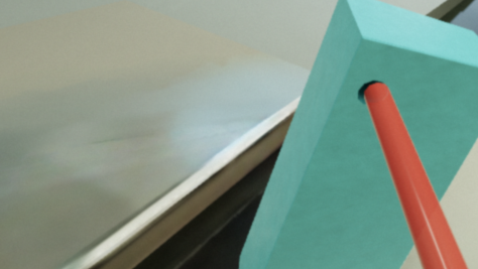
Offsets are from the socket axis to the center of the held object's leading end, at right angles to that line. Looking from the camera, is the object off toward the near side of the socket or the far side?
Near side

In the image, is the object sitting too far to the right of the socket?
Yes

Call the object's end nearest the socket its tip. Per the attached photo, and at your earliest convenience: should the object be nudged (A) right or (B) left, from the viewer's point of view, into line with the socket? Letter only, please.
B

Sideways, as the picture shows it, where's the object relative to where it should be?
Too far right
